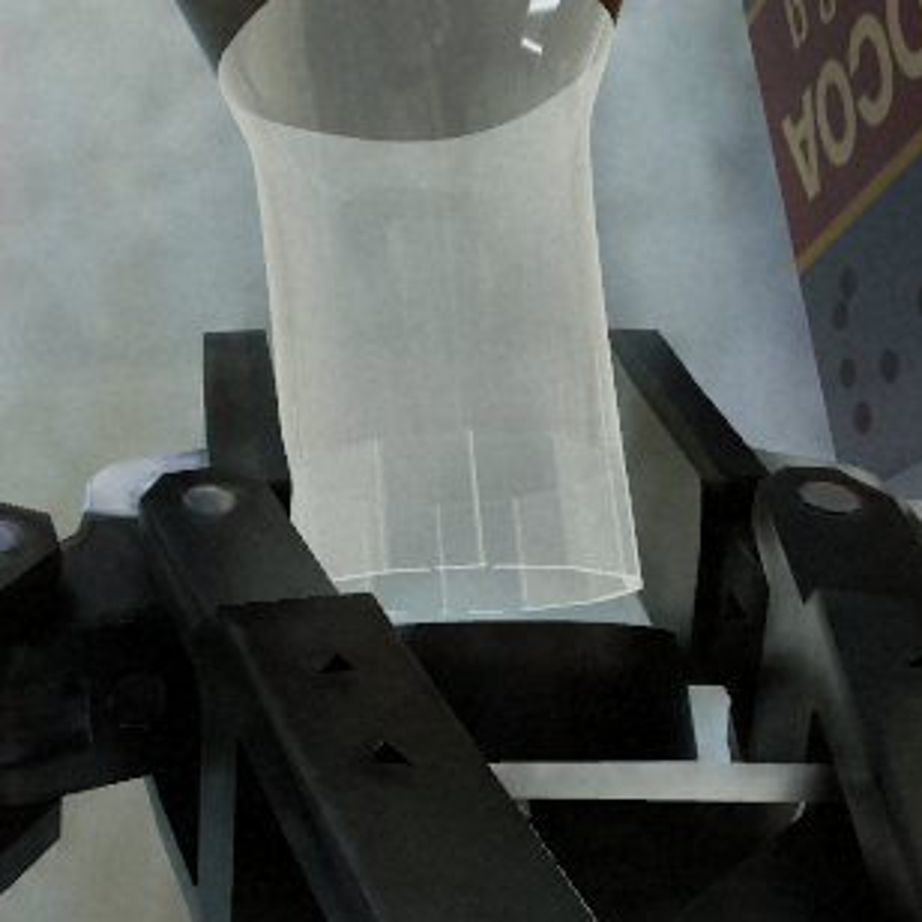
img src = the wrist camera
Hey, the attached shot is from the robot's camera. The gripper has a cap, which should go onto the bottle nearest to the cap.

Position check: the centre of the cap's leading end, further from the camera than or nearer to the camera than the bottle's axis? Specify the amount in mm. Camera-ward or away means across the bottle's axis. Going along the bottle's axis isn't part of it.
Can't tell exactly from this view: probably between 4.0 mm nearer and 6.0 mm further. I'd look again from closer, or from another side.
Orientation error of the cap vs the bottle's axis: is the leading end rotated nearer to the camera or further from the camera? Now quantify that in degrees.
0.3° nearer
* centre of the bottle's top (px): (461, 593)
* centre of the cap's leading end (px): (467, 642)
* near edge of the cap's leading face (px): (465, 620)
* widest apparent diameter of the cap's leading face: 413 px
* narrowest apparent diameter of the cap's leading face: 39 px
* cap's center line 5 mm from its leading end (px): (471, 696)
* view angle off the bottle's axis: 82.8°
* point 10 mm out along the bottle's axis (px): (471, 700)
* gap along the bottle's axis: 4.5 mm
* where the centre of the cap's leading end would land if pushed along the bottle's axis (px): (463, 595)
